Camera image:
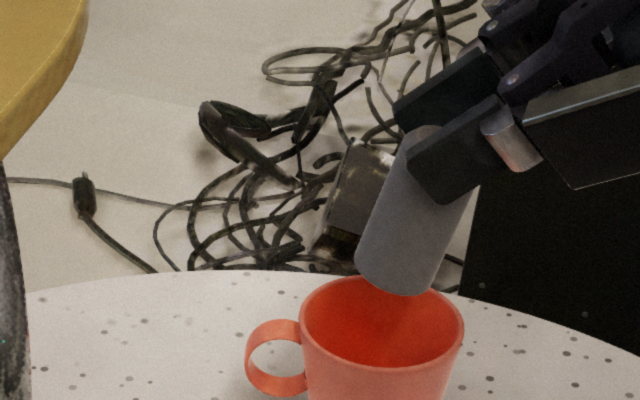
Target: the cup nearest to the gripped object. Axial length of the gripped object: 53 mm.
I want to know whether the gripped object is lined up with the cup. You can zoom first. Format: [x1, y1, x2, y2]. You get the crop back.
[230, 60, 570, 400]
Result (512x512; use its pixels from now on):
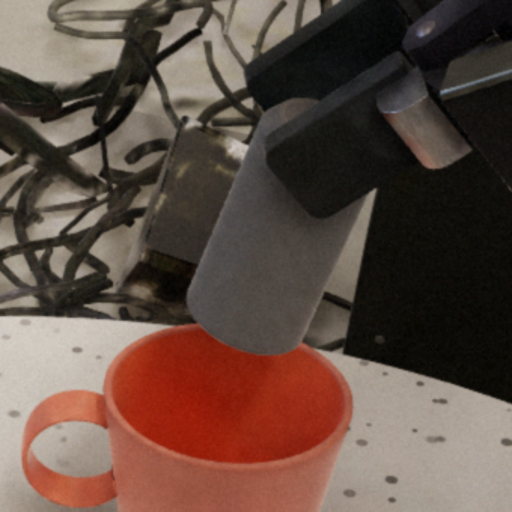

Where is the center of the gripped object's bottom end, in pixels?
[241, 322]

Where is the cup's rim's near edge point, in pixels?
[221, 461]

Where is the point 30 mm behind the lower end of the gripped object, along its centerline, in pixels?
[289, 214]

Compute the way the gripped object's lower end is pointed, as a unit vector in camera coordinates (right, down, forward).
[-0.33, 0.81, 0.48]

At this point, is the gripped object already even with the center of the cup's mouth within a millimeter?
no

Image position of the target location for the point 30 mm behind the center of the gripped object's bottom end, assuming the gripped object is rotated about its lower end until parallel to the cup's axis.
[253, 209]

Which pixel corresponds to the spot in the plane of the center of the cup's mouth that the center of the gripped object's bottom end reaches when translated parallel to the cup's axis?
[234, 397]

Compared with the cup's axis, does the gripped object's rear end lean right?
yes

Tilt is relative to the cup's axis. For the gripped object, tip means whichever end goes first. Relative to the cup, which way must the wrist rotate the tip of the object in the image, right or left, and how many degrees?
Right, 15 degrees

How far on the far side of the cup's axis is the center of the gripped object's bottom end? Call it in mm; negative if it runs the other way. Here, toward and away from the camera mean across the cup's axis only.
-1.8

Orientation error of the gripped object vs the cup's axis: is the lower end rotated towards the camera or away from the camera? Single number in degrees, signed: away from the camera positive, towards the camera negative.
-2

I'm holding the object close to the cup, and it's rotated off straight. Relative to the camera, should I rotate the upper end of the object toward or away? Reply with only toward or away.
toward

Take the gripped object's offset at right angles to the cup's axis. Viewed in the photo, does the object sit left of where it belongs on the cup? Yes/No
No

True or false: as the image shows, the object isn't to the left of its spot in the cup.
True
